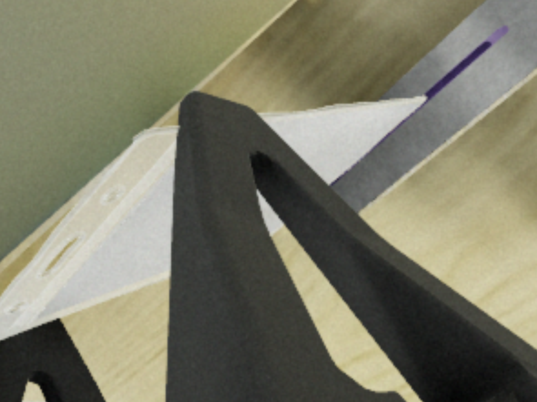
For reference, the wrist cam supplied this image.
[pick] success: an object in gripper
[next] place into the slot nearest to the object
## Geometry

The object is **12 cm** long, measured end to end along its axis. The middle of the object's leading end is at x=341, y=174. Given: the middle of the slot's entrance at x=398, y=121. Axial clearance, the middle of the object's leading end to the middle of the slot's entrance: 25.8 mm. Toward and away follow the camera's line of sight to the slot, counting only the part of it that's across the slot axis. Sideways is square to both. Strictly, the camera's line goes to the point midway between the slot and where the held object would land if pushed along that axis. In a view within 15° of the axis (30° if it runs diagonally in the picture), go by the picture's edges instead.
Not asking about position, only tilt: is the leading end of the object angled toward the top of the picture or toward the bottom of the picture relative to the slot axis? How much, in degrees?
down, 6°
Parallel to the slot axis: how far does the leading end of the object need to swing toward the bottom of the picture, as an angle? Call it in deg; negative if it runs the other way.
-6
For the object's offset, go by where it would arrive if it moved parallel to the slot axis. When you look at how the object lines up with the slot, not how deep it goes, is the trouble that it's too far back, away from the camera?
Yes
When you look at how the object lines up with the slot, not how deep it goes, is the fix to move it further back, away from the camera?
No
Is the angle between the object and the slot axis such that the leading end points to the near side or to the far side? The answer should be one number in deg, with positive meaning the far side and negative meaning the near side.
-1
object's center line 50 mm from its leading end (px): x=250, y=200
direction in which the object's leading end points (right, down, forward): [0.60, -0.14, 0.78]
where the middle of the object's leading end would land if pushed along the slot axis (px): x=371, y=157
